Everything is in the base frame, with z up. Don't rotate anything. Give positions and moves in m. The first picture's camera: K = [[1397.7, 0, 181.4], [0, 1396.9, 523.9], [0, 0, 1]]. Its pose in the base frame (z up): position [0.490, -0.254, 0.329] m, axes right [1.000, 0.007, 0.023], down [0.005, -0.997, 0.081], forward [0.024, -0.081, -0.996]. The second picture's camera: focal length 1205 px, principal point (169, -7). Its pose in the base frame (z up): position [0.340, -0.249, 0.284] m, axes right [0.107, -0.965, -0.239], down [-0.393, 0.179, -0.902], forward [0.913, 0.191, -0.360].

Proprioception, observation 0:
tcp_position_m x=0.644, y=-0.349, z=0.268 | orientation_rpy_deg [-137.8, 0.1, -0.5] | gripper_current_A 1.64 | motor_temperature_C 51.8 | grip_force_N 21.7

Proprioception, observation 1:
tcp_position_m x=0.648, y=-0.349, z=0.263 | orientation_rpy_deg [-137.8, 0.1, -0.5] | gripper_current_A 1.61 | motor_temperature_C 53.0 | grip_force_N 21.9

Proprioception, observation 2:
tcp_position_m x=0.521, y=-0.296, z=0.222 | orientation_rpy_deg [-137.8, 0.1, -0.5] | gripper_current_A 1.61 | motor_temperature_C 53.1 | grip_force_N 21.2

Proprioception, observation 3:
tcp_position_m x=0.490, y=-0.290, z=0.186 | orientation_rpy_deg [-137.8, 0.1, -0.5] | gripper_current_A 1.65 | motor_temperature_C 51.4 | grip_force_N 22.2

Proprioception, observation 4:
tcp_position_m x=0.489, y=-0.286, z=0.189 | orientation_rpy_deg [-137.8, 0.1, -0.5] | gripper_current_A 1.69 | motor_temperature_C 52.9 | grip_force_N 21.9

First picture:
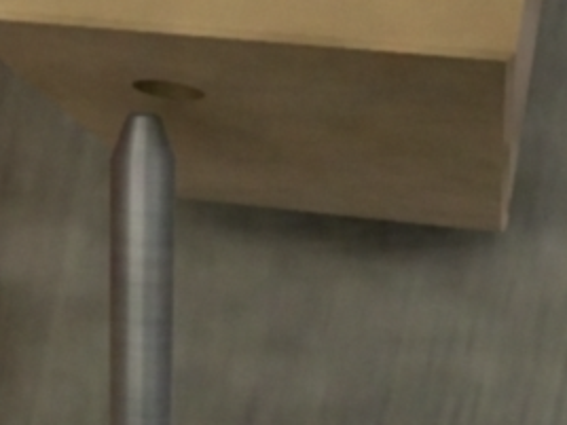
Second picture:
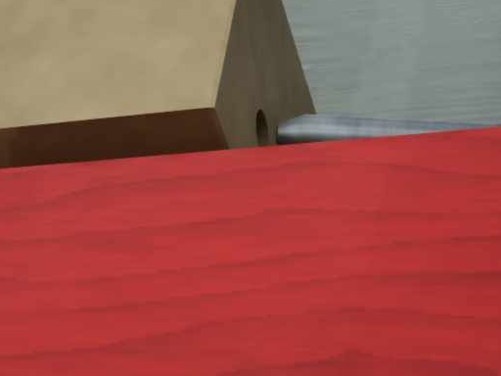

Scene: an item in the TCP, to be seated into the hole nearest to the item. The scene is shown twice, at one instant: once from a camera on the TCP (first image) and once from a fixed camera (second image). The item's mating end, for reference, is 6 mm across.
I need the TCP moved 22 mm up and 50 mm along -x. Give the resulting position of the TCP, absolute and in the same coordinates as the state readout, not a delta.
x=0.439, y=-0.286, z=0.211
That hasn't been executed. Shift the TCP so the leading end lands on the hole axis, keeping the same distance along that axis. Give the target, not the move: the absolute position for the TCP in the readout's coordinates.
x=0.491, y=-0.286, z=0.188
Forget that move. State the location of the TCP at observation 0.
x=0.644, y=-0.349, z=0.268
